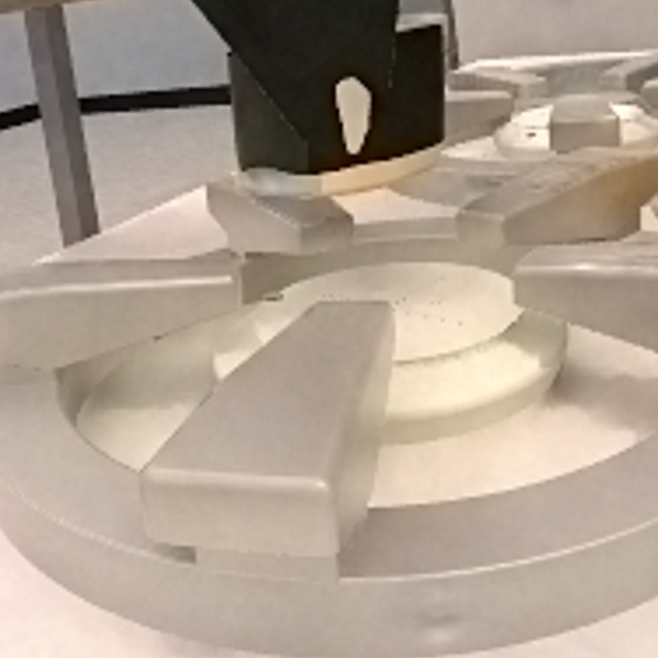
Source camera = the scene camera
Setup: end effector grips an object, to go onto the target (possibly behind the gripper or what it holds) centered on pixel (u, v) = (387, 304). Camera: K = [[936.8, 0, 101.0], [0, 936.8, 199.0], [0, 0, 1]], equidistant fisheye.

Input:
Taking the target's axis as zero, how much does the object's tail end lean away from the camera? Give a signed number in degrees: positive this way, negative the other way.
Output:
1

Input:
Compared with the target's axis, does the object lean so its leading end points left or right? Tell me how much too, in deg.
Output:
1° right

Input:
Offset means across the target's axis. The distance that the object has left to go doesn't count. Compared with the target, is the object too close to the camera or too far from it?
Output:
Too far

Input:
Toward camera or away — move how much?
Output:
8.3 mm toward the camera.
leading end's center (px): [339, 176]
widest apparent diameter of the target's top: 277 px
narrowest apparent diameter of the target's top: 97 px
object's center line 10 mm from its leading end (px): [330, 114]
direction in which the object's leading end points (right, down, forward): [0.18, 0.97, 0.17]
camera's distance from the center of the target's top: 14.6 cm
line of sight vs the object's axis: 79°
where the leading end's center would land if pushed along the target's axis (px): [350, 290]
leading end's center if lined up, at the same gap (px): [376, 184]
